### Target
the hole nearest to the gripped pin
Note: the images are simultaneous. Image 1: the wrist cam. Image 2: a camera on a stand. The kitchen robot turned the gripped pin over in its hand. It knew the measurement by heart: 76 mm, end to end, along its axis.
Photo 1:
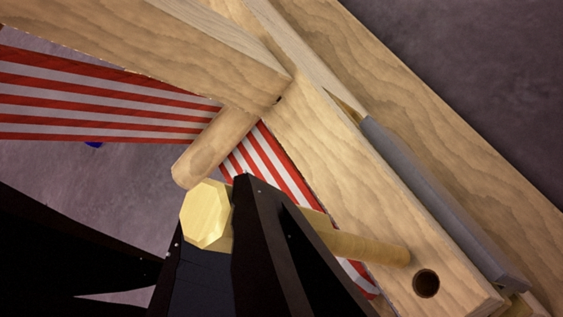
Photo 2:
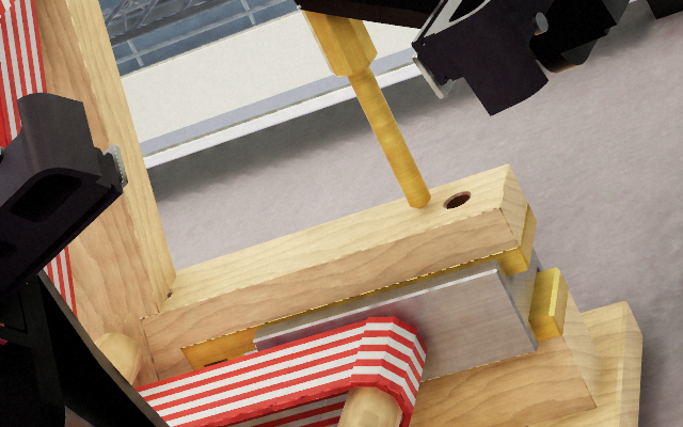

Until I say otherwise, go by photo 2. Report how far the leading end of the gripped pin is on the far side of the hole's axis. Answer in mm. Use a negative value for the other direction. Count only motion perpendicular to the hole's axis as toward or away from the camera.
2.6
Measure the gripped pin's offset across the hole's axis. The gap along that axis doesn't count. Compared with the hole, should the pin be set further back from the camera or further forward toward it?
Further forward
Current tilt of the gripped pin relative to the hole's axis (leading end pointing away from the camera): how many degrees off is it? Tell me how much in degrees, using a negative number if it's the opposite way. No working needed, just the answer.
3
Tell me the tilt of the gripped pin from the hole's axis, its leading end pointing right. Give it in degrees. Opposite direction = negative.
-1
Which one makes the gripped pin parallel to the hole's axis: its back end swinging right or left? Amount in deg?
1° left
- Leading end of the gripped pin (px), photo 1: [402, 258]
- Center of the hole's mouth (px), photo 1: [425, 283]
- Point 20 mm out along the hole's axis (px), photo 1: [390, 272]
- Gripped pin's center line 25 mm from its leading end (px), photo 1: [354, 247]
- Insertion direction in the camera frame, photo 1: [0.60, 0.29, 0.74]
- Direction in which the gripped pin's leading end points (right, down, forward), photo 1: [0.61, 0.24, 0.75]
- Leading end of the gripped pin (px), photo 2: [422, 205]
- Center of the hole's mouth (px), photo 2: [456, 199]
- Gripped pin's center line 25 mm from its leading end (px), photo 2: [383, 123]
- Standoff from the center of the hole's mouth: 1.7 mm
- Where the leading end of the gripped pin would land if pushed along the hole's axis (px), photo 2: [425, 210]
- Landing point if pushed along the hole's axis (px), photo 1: [405, 259]
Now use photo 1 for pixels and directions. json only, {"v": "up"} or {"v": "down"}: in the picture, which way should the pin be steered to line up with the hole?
{"v": "down"}
